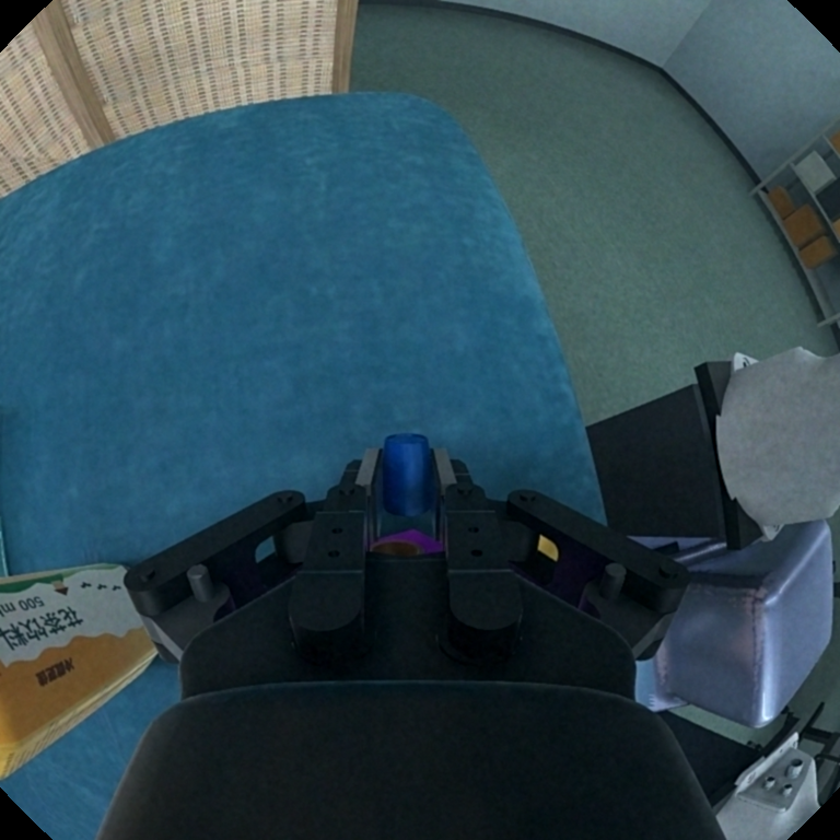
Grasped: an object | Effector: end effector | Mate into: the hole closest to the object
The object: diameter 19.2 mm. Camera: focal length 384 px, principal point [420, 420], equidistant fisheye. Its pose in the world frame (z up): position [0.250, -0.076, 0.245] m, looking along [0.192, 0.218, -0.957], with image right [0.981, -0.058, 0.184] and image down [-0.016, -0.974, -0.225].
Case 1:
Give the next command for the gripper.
Tilt the object's rear end 5° farther from the camera, pivoting on its leading end. Move the object 6 mm left and 3 mm closer to the camera. Then push it straight in.

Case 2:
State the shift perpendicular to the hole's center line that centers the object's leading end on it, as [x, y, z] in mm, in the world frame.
[-6.2, -0.8, 1.9]

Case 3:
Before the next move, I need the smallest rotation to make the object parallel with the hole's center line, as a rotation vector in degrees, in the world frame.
[-5, 0, 0]

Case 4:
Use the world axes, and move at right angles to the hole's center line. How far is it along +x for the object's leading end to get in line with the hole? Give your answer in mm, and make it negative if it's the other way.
-6

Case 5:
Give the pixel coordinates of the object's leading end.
[407, 506]

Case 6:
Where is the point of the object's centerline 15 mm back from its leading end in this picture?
[406, 472]

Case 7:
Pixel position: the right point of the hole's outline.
[418, 550]

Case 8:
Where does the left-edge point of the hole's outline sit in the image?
[370, 552]

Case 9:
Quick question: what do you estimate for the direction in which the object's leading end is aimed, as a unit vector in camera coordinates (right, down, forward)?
[0.00, 0.98, 0.20]

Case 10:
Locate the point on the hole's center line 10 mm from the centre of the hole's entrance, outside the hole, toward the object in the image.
[393, 529]

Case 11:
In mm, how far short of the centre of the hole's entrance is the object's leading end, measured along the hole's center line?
19 mm

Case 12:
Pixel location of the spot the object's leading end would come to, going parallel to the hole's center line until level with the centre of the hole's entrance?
[408, 548]

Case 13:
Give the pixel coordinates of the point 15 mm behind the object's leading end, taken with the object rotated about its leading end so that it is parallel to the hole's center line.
[406, 471]

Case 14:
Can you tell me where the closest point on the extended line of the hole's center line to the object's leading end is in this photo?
[392, 509]
